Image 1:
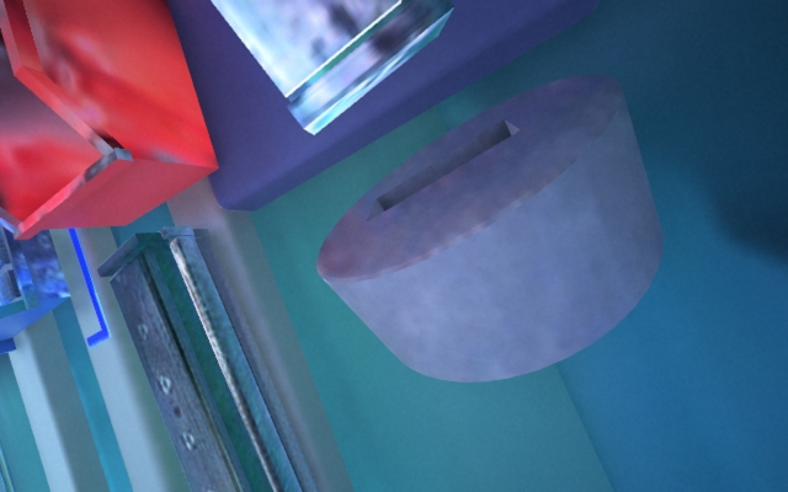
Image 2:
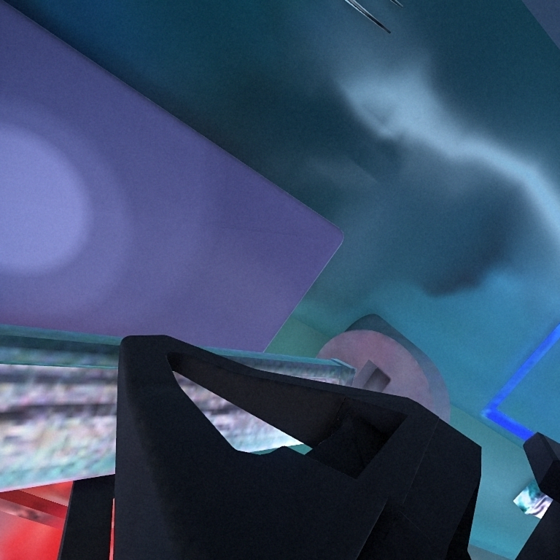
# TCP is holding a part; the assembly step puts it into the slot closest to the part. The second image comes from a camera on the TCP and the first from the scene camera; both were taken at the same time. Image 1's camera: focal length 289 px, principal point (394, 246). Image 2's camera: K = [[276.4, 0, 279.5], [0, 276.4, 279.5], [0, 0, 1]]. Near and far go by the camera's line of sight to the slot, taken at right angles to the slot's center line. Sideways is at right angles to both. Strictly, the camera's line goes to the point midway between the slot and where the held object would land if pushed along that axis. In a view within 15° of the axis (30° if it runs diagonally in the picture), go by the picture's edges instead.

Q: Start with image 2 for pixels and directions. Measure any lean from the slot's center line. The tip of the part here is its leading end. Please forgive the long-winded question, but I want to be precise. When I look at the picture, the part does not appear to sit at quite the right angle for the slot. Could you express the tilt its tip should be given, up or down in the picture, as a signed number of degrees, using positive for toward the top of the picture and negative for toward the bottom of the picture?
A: +2°

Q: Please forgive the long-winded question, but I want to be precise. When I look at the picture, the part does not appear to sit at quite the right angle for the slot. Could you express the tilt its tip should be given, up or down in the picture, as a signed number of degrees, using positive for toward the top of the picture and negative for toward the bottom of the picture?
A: +2°

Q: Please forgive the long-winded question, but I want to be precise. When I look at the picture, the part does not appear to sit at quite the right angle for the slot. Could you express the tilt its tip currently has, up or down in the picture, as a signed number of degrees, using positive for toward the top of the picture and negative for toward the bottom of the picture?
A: -2°

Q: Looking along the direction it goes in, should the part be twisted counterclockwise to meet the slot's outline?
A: No.

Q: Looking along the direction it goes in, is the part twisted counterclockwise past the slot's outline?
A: Yes.

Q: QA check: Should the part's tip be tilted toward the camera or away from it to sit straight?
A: The tip should be tilted 6° away from the camera.

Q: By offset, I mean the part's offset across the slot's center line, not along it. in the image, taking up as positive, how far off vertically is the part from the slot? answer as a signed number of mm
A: -0.7 mm

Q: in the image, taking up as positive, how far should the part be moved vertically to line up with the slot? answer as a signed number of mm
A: +0.7 mm

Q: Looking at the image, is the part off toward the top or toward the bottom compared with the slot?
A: It's off toward the bottom of the image.
